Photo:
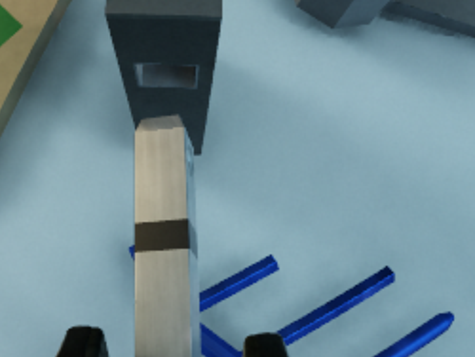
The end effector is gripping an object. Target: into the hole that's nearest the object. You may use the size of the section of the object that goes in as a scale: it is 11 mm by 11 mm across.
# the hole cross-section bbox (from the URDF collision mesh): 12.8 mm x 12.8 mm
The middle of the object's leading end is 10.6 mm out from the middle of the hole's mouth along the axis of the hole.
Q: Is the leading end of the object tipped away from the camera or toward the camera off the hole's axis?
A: Away
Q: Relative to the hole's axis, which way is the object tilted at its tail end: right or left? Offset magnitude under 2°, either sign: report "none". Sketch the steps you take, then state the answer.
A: Leading end at [164, 124]
30 mm back along its center line: [167, 257]
If it were straight, that would be at [156, 261]
The difference has a component of 9.8 px right
At about 4.84 px/mm, that's 9.8 / 4.84 = 2.0 mm
Its tail end leans asin(2.0 / 30) = 4° that way, so its leading end points left
Answer: Right
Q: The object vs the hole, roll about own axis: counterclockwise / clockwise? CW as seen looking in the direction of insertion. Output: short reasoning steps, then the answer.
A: Across its leading end, its midline runs from [143, 127] to [184, 122]
Matched to the hole, that would run from [143, 125] to [184, 124]
So it's rolled about 11° counterclockwise
Answer: Counterclockwise
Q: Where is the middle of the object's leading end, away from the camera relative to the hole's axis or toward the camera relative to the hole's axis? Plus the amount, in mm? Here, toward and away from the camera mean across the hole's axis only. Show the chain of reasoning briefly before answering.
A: Leading end at [164, 124], hole at [166, 76]
Gap along the axis ≈ 10.6 mm
Pushed straight in, it lands at [166, 80]
Its miss has a component of 4.1 px away from the camera
Scale that way ≈ 1.67 px/mm
Offset = 4.1 / 1.67 = 2.5 mm
Answer: 2.5 mm away
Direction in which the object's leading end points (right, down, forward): [-0.01, -0.93, 0.37]
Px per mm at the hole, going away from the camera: 1.7
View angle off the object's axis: 62°
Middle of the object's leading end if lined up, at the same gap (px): [164, 121]
